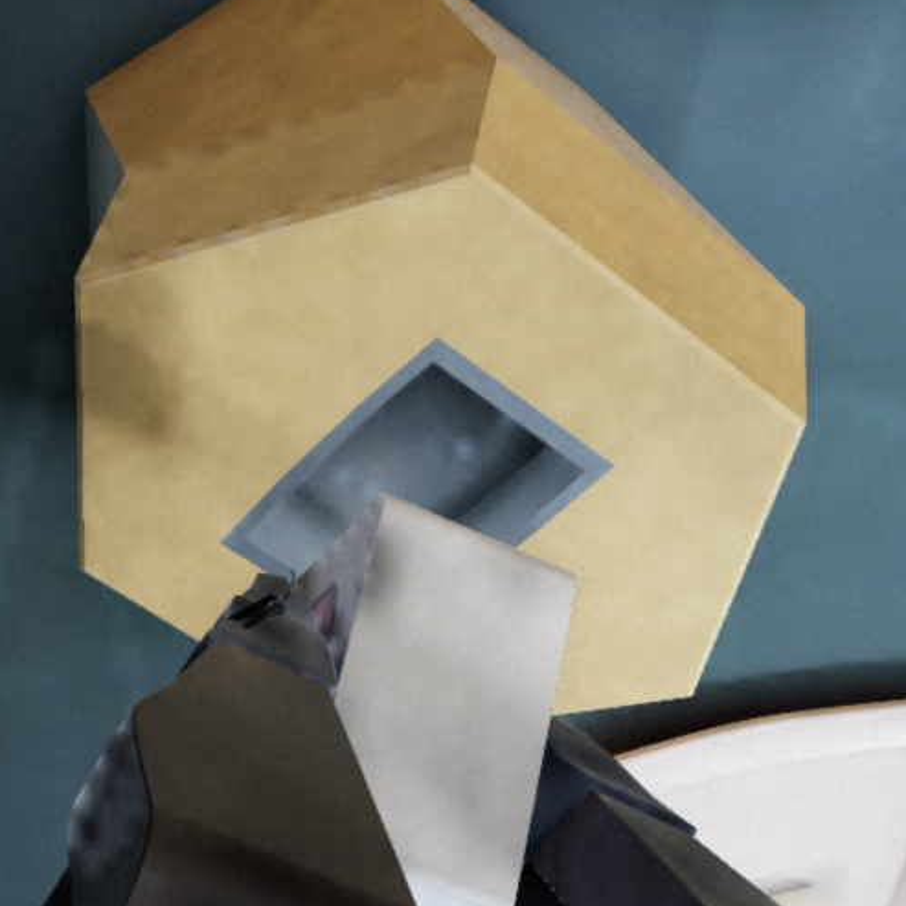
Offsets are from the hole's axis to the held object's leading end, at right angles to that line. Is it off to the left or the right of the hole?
right
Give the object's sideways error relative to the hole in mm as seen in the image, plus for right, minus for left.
+2.3 mm
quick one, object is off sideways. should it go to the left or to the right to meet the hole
to the left
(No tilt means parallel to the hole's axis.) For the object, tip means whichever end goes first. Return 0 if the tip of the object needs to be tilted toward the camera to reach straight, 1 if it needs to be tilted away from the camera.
1
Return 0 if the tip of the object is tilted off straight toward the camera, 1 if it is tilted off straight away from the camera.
0
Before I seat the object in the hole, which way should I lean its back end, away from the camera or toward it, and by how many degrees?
Toward the camera, by 16 degrees.
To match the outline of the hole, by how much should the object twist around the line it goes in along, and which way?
Clockwise, 10°.
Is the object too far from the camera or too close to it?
Too close to the camera, by 9.4 mm.
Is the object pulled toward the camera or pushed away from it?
pulled
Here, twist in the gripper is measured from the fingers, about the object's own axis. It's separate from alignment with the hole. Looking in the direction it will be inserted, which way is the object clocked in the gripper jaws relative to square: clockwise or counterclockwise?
Counterclockwise
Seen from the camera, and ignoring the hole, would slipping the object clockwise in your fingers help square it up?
Yes
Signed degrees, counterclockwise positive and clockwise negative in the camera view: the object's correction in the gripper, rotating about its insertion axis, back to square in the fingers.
-7°
